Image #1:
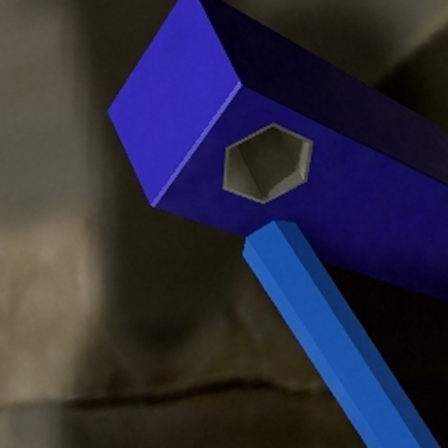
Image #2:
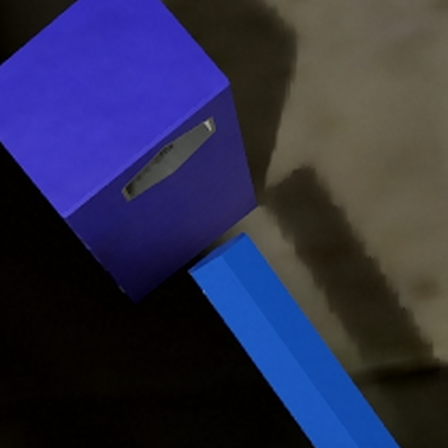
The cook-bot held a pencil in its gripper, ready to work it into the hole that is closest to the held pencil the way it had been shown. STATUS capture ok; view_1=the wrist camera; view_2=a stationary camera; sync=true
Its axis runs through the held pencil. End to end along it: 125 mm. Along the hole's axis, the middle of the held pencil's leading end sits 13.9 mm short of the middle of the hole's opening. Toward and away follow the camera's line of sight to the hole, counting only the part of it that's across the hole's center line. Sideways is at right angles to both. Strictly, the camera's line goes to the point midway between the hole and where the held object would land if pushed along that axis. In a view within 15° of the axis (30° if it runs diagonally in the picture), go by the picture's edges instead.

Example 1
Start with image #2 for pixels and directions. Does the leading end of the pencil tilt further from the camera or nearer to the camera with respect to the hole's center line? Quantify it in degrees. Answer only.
15° nearer

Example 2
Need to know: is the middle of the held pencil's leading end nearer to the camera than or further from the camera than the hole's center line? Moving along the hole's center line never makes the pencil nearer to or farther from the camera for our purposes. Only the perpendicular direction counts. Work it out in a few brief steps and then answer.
Image #2: leading end at (217,252), hole at (168,160)
Image #1: leading end at (268,238), hole at (268,165)
Let g be the gap along the axis, d the offset away from image #2's camera, and s the offset to the right in image #2
s ≈ -2.7 mm
In image #2 it looks 12.7 mm out along the axis: 0.98 g + 0.21 d = 12.7
In image #1 it looks -4.9 mm across the axis (right is positive): 0.62 d + 0.78 s = -4.9
Solving: g = 13.9 mm, d = -4.5 mm
Answer: nearer

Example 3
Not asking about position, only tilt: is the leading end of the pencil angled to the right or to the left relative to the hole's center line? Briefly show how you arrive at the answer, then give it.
Leading end at (217,252)
20 mm back along its center line: (309,382)
If it were straight, that would be at (321,377)
The difference has a component of 12.1 px to the left
At about 8.38 px/mm, that's 12.1 / 8.38 = 1.4 mm
Its back end leans asin(1.4 / 20) = 4° that way, so its leading end points to the right
Answer: right
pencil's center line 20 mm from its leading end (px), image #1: (340,349)
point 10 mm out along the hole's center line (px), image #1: (292,213)
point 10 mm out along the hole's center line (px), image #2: (218,219)
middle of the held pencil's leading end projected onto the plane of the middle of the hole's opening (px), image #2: (147,168)
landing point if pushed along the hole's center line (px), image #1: (234,169)
